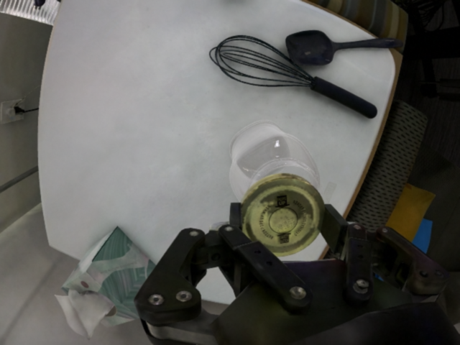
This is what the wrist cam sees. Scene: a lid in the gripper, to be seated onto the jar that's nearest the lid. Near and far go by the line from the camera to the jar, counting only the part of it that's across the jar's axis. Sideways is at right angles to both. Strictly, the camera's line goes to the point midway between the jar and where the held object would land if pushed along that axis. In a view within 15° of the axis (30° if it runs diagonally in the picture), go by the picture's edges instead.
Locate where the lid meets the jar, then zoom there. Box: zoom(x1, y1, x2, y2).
zoom(210, 110, 390, 290)
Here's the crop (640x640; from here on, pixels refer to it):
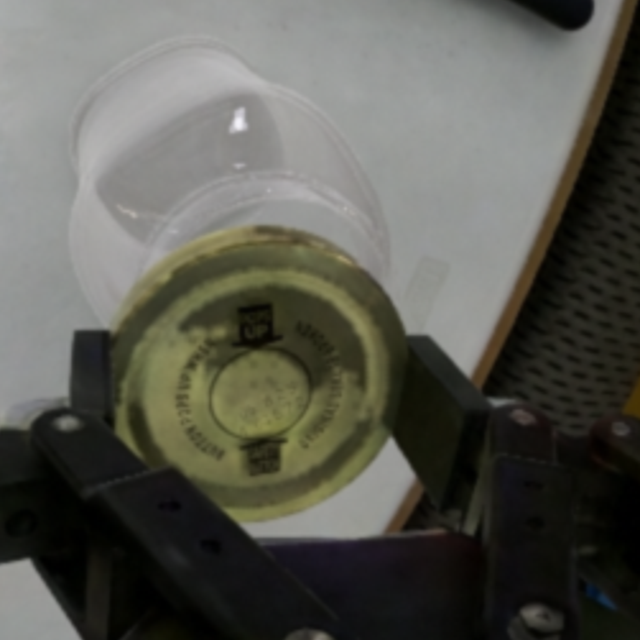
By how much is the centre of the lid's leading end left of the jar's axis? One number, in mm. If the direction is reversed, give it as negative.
+9.2
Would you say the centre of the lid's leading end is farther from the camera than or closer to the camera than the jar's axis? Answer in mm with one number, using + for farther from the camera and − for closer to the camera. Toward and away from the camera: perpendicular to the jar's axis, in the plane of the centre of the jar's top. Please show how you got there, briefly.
Leading end at (250, 372), jar at (274, 322)
Gap along the axis ≈ 6.3 mm
Pushed straight on, it lands at (245, 358)
Its miss has a component of 19.7 px farther from the camera
Scale that way ≈ 3.89 px/mm
Offset = 19.7 / 3.89 = 5.1 mm
So: +5.1
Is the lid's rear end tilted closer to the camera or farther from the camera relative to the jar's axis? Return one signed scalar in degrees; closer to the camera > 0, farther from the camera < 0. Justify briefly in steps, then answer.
If it were straight, the lid would be seen about 33° from end-on
It's seen about 29° from end-on
Its rear end leans 33 - 29 = 4° closer to the camera, so its leading end points farther from the camera
So: +4
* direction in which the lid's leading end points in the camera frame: [0.03, -0.27, 0.96]
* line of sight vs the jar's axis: 30 deg
